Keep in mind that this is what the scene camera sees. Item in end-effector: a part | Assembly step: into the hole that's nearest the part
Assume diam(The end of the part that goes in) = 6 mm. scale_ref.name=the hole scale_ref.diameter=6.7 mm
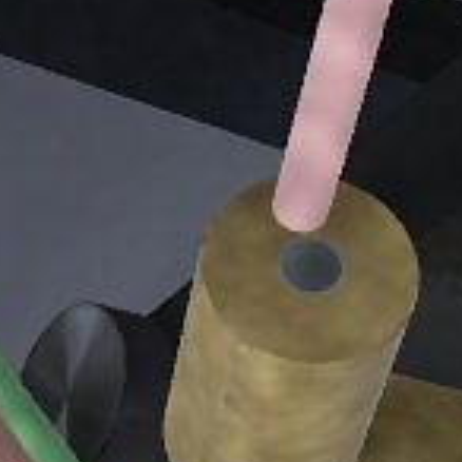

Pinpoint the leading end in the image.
[300, 208]
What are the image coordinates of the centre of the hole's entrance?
[311, 265]
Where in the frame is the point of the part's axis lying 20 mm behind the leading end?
[331, 99]
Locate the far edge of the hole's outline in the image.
[318, 240]
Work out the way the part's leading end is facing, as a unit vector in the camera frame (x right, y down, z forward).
[-0.25, 0.62, 0.75]
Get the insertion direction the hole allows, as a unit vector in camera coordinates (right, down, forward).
[-0.25, 0.62, 0.74]
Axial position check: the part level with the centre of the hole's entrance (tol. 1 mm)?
no
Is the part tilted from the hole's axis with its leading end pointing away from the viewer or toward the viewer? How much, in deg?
0 degrees
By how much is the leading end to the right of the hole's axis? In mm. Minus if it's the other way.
-2.8
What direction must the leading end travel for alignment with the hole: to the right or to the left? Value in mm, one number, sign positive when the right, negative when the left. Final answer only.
+2.8
